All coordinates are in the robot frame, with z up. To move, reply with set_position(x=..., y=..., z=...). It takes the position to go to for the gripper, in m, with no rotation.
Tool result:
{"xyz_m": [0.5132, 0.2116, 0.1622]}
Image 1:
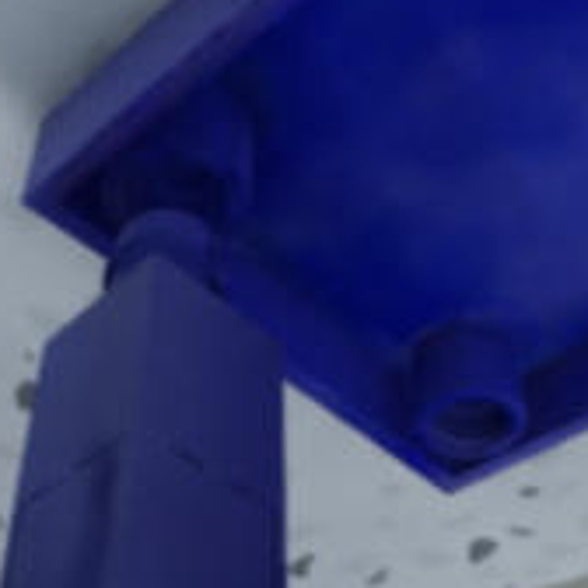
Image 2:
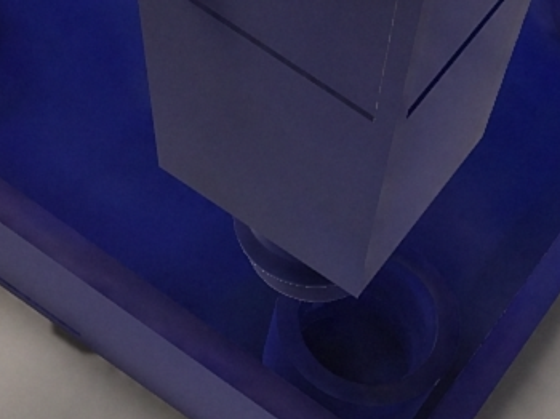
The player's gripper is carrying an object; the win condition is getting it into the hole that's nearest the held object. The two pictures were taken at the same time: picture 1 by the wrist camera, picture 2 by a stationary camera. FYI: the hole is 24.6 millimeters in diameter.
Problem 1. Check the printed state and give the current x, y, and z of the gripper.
[0.5132, 0.2116, 0.1622]
